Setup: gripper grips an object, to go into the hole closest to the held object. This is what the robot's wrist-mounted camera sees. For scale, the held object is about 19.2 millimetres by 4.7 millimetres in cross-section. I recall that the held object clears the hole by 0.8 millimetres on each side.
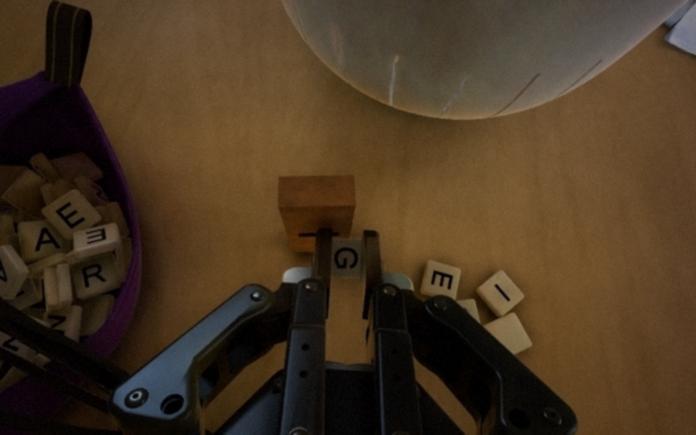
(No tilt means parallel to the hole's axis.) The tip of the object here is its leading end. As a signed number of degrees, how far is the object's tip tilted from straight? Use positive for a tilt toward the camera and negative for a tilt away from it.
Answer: +15°

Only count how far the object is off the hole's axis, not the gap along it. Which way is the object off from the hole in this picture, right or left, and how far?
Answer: Right, 14 mm

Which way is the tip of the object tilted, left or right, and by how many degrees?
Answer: Right, 4 degrees

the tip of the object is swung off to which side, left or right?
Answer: right

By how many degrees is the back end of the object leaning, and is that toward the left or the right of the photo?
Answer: 4°, toward the left.
